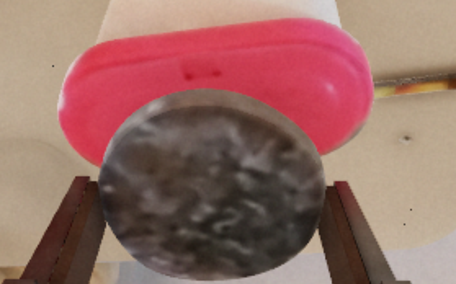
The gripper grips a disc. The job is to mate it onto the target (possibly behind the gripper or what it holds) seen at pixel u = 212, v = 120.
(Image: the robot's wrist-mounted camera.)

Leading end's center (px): (211, 189)
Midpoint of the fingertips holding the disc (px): (213, 205)
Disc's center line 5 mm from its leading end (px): (211, 201)
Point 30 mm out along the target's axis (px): (209, 190)
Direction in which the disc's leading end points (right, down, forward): [-0.04, -0.71, 0.71]
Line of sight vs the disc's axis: 42°
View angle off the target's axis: 41°
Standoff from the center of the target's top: 29.9 mm
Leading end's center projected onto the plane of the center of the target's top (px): (214, 120)
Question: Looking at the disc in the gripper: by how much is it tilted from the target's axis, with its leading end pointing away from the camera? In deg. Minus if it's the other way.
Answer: +7
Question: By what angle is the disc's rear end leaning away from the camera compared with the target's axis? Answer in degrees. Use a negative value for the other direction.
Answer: -7
